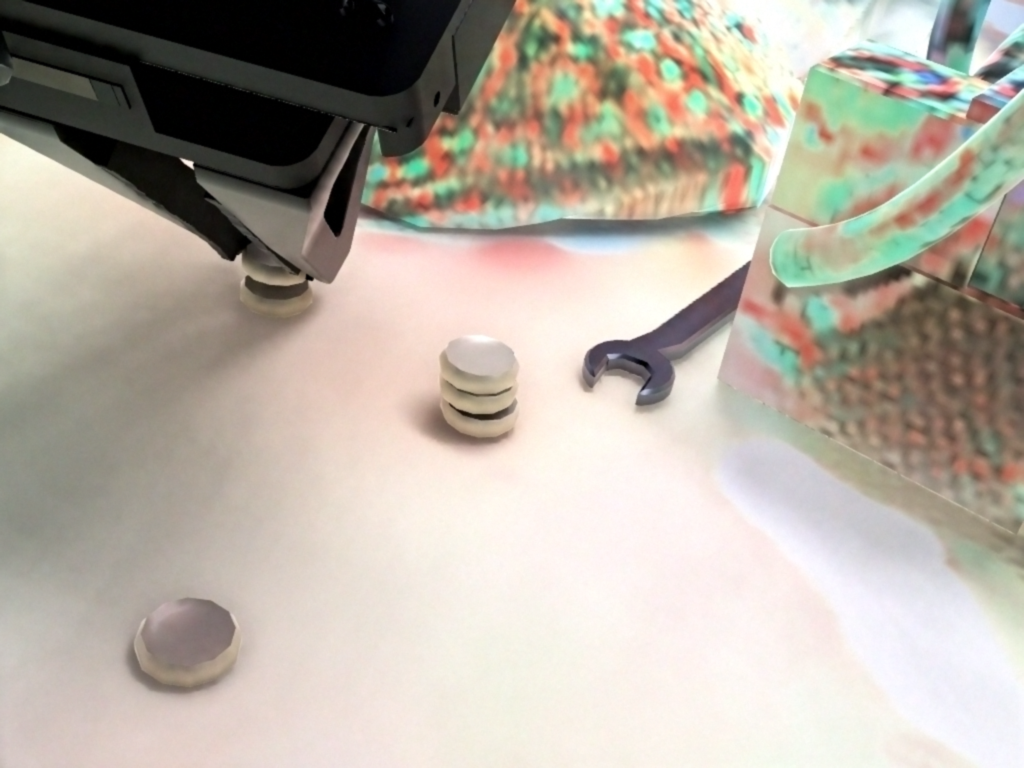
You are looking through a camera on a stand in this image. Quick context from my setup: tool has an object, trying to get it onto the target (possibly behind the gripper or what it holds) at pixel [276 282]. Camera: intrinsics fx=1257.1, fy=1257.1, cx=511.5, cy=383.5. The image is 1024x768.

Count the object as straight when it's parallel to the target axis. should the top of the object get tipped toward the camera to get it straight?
yes
